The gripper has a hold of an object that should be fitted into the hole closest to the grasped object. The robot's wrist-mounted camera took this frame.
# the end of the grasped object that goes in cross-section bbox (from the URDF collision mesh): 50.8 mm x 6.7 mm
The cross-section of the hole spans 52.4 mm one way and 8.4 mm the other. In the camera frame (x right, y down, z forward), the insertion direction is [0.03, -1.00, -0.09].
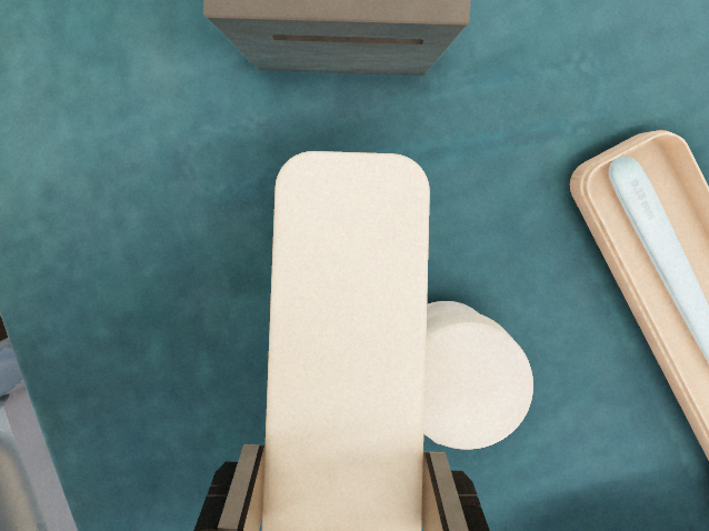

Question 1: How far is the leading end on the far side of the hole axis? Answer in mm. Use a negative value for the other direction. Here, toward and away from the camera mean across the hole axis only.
-12
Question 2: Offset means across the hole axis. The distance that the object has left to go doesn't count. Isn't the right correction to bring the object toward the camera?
No
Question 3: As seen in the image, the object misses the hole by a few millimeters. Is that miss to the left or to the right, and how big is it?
To the right, 3 mm
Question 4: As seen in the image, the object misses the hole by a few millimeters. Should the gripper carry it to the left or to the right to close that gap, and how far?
To the left, 3 mm
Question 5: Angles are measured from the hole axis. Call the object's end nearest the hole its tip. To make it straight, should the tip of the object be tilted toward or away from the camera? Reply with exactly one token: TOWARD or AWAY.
TOWARD
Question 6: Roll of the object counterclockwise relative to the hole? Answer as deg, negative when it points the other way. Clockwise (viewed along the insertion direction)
-1
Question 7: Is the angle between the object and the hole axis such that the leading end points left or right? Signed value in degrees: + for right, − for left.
0
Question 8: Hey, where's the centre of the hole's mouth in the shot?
(347, 39)
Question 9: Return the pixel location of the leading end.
(353, 152)
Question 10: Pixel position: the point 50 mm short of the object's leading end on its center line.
(348, 304)
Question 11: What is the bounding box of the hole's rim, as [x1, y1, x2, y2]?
[270, 34, 425, 44]
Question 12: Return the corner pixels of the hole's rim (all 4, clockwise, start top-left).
(270, 34), (425, 39), (421, 44), (274, 40)
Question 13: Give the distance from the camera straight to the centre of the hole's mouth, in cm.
19.4 cm
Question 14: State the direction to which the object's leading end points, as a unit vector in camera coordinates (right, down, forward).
[0.03, -1.00, 0.05]
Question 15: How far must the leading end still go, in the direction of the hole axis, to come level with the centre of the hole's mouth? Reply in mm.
39 mm
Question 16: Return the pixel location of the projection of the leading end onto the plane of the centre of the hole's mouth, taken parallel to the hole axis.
(357, 31)
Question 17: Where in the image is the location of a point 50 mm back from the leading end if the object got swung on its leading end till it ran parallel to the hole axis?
(348, 300)
